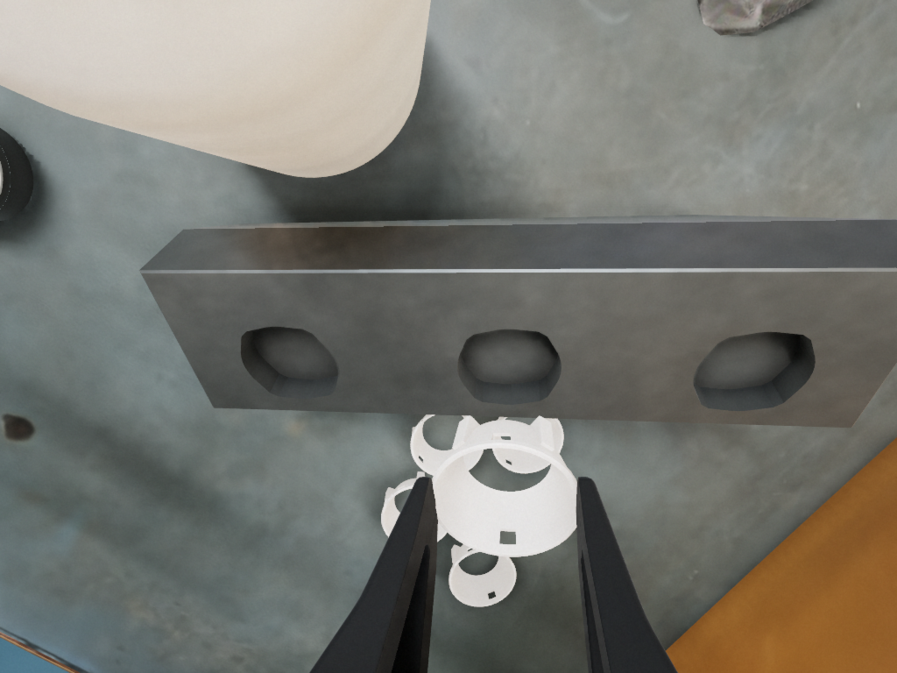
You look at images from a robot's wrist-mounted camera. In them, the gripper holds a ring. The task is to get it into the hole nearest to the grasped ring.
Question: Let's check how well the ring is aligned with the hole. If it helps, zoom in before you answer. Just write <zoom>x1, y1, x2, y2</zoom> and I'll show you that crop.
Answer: <zoom>410, 300, 710, 600</zoom>
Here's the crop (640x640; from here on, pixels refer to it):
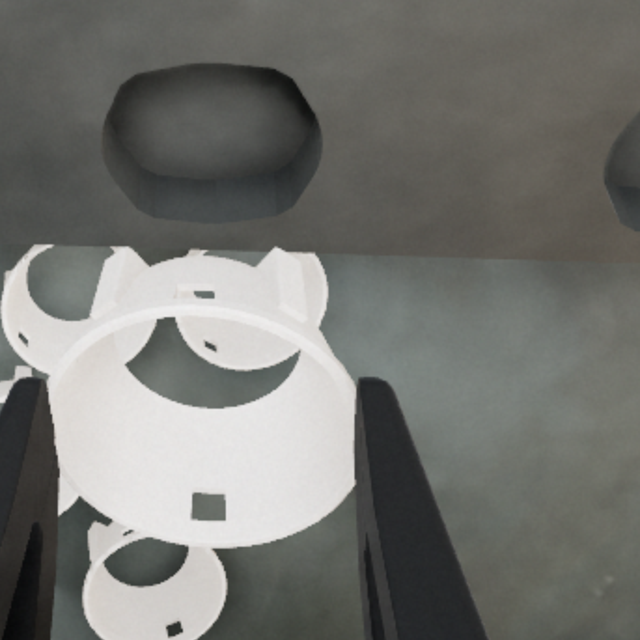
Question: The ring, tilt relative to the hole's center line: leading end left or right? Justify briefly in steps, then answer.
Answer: Leading end at [206, 338]
10 mm back along its center line: [203, 391]
If it were straight, that would be at [205, 403]
The difference has a component of 2.7 px left
At about 8.0 px/mm, that's 2.7 / 8.0 = 0.3 mm
Its rear end leans asin(0.3 / 10) = 2° that way, so its leading end points right
Answer: right
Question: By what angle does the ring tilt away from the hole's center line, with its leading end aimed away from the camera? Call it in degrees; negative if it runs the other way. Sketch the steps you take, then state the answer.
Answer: Leading end at [206, 338]
10 mm back along its center line: [203, 391]
If it were straight, that would be at [205, 403]
The difference has a component of 10.1 px towards the camera
At about 4.58 px/mm, that's 10.1 / 4.58 = 2.2 mm
Its rear end leans asin(2.2 / 10) = 13° that way, so its leading end points away from the camera
Answer: +13
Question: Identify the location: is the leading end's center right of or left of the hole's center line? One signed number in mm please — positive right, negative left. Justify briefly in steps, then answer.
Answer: Leading end at [206, 338], hole at [210, 148]
Gap along the axis ≈ 36.6 mm
Pushed straight in, it lands at [207, 149]
Its miss has a component of 2.4 px left
Scale that way ≈ 6.28 px/mm
Offset = 2.4 / 6.28 = 0.4 mm
Answer: -0.4
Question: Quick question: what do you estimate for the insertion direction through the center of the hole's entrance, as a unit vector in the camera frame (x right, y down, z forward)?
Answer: [0.10, -0.64, 0.76]
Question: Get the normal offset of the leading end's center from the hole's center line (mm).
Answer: 0.4 mm
